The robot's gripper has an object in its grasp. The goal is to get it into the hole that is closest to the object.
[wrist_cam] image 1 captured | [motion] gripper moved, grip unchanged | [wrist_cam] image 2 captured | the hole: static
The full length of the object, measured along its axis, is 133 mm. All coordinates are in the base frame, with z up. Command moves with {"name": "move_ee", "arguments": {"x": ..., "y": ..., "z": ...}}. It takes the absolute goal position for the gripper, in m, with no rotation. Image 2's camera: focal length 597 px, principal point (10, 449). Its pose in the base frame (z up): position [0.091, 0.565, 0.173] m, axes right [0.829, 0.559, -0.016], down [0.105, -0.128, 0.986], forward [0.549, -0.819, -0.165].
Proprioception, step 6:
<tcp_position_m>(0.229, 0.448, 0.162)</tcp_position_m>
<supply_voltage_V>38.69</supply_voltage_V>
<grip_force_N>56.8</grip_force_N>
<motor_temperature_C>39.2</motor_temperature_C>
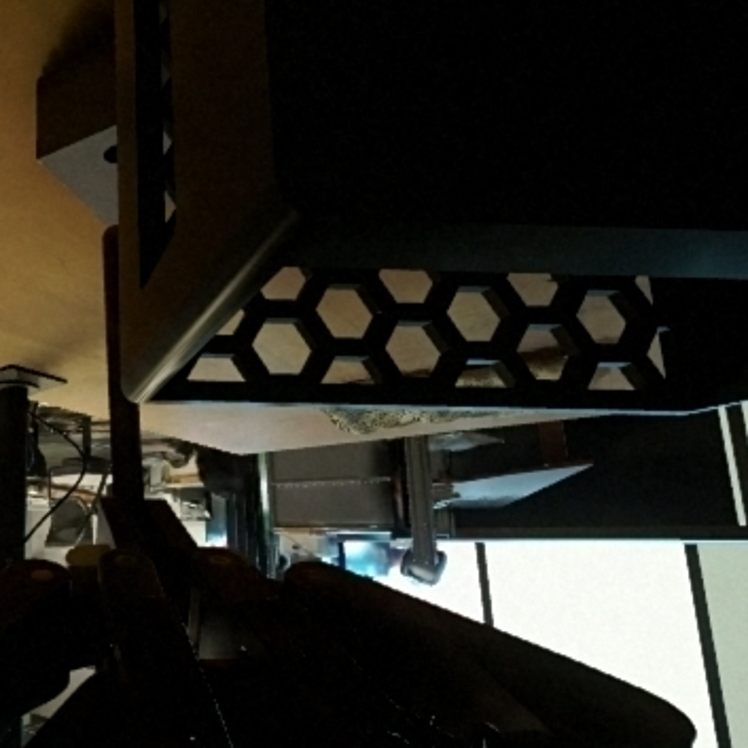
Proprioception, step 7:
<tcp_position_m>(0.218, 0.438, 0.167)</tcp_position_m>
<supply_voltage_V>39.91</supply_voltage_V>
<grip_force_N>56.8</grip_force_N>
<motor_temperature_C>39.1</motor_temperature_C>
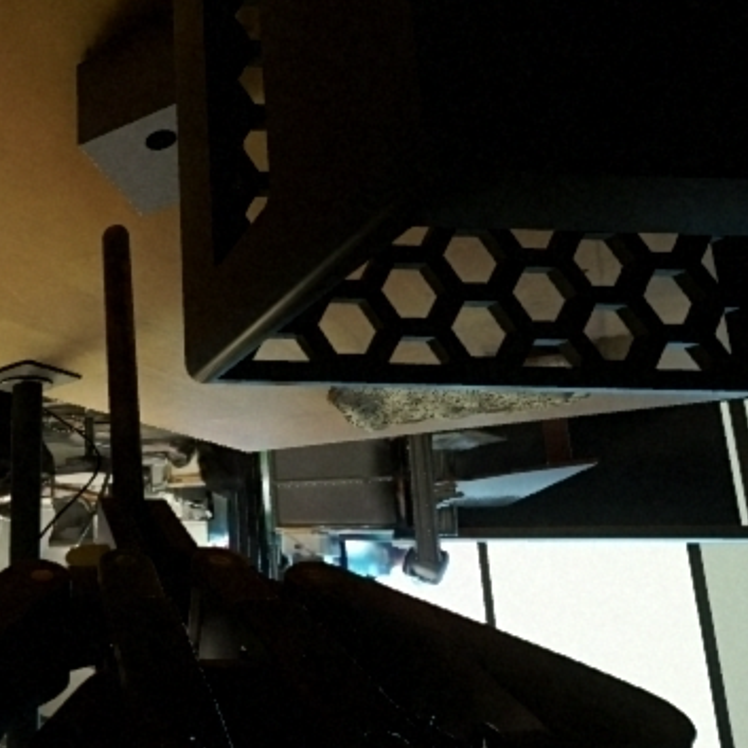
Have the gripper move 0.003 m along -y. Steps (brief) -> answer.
Now at (0.218, 0.438, 0.167)
Move by (0.000, -0.003, 0.000)
x: 0.218 + 0.000 = 0.218
y: 0.438 - 0.003 = 0.435
z: 0.167 + 0.000 = 0.167
Answer: {"name": "move_ee", "arguments": {"x": 0.218, "y": 0.435, "z": 0.167}}
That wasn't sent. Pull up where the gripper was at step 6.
(0.229, 0.448, 0.162)
